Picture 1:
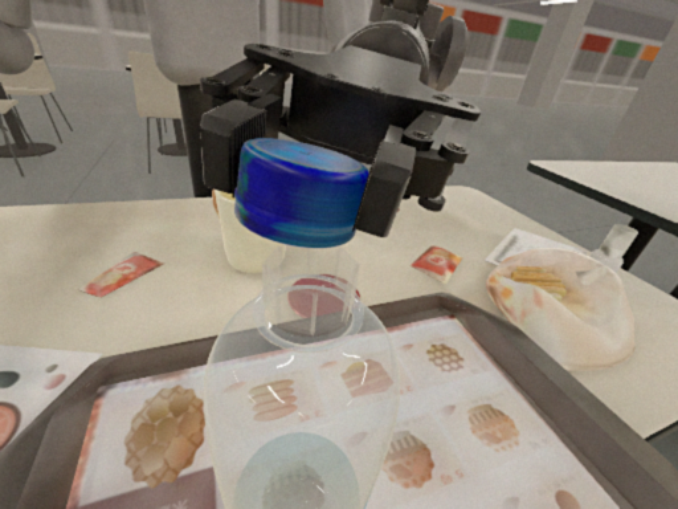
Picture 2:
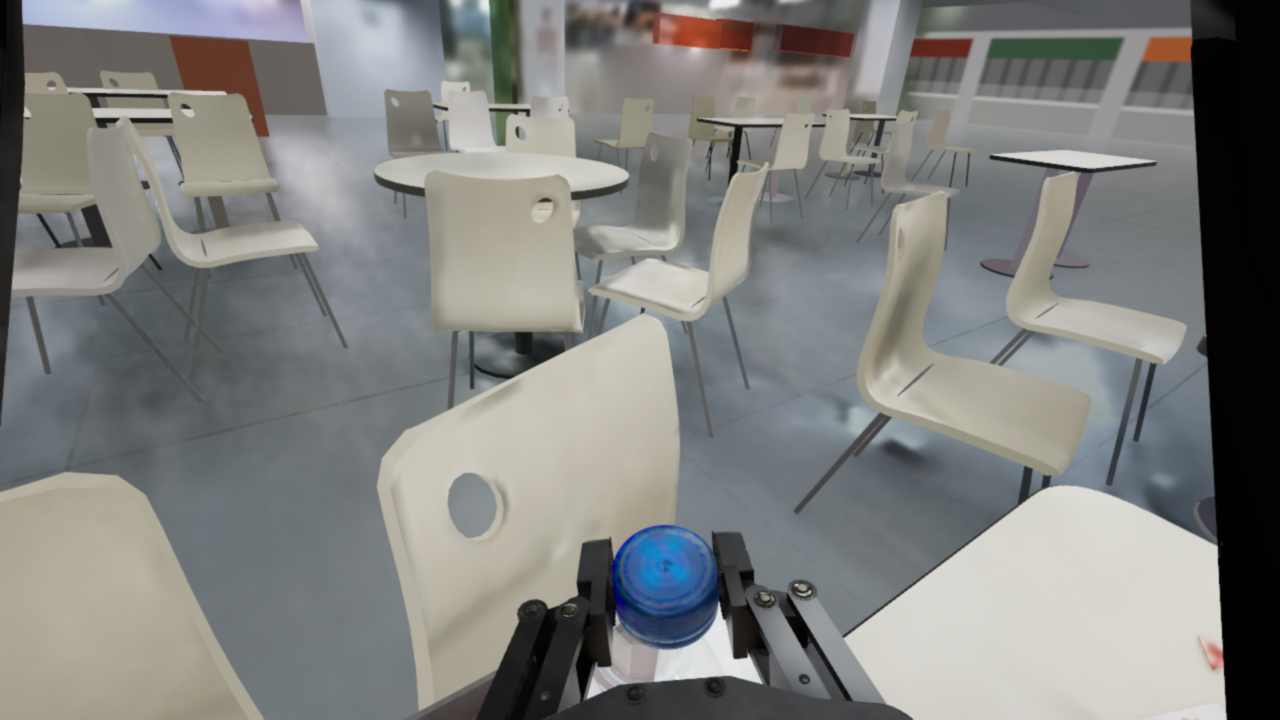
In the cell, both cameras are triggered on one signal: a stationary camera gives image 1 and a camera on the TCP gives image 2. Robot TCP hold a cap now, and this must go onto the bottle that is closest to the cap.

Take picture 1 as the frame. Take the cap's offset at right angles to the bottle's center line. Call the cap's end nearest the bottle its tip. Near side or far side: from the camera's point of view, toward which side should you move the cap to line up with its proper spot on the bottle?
Near side
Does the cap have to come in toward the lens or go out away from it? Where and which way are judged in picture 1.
in
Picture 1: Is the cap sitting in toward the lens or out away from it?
out
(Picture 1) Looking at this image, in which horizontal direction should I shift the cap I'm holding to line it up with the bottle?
To the right.
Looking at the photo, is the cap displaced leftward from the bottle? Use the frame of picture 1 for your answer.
Yes
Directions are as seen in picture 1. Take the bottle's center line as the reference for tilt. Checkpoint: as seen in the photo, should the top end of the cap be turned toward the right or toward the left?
left
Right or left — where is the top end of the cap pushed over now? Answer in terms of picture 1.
It is pushed over to the right.
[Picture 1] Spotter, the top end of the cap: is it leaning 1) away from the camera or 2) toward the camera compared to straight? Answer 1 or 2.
1
